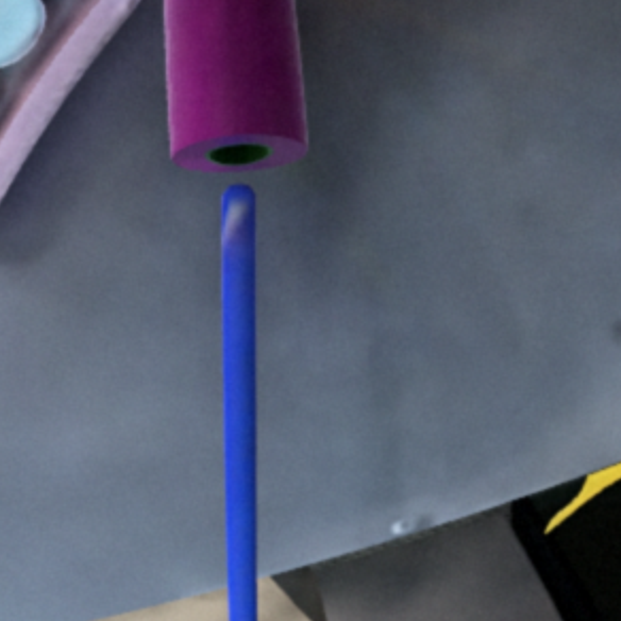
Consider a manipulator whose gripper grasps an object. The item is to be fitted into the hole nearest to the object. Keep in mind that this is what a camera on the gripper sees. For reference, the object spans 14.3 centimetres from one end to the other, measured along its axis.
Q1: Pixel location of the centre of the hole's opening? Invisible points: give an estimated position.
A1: (239, 155)
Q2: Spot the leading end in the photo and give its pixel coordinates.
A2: (238, 185)
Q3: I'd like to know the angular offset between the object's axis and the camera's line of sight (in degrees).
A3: 76°
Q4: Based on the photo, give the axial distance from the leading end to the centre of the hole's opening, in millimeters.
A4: 3 mm
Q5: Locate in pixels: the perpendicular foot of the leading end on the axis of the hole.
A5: (240, 170)
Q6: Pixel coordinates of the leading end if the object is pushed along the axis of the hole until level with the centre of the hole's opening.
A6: (238, 171)
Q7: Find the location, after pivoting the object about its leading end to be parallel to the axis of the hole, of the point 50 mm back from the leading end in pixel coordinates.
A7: (258, 464)
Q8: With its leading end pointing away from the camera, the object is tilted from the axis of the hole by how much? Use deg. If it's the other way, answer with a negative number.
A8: 1
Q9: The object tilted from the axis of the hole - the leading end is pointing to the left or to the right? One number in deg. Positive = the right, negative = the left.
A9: 4
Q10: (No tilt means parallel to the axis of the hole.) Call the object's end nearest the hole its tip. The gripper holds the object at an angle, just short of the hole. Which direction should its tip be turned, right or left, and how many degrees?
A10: Left, 4 degrees
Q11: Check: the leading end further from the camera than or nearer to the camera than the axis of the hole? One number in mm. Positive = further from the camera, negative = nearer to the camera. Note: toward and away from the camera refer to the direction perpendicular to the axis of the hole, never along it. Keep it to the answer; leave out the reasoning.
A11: 10
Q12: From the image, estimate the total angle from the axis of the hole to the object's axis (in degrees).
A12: 4°
